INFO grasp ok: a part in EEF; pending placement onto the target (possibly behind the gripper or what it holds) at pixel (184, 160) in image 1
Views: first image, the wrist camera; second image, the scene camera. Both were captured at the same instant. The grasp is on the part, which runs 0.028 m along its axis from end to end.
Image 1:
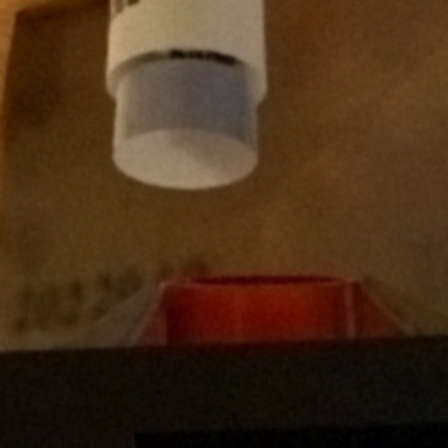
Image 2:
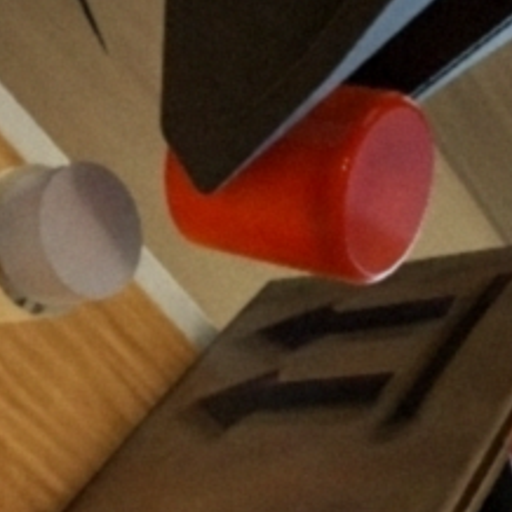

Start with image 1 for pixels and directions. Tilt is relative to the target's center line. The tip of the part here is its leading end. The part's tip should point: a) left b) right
b
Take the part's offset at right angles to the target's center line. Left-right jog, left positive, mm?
10.9 mm
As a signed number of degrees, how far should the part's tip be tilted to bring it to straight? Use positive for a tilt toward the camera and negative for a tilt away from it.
-20°
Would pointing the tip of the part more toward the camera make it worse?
Yes
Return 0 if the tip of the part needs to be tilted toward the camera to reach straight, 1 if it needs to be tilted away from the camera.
1
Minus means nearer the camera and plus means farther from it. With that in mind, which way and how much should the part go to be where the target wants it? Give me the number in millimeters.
+6.6 mm
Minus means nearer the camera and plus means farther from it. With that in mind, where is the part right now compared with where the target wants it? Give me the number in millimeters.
-6.6 mm
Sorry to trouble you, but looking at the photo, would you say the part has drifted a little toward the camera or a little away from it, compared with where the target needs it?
toward
